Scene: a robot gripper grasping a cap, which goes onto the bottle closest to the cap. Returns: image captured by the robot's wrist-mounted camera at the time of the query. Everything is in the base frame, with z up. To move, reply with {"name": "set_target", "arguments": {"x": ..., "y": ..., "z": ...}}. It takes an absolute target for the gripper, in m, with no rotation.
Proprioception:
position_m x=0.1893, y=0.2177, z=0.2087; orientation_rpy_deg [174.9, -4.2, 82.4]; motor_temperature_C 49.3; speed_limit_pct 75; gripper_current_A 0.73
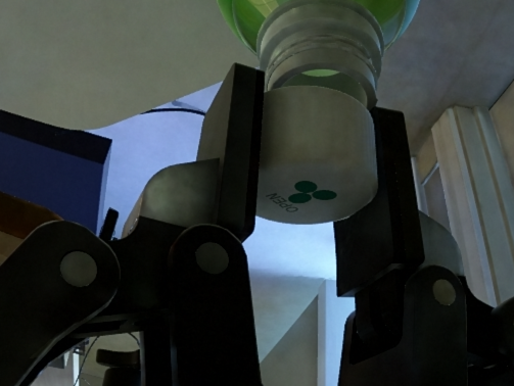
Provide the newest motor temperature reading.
49.3 C

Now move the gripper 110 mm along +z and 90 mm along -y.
{"name": "set_target", "arguments": {"x": 0.1893, "y": 0.1277, "z": 0.3187}}
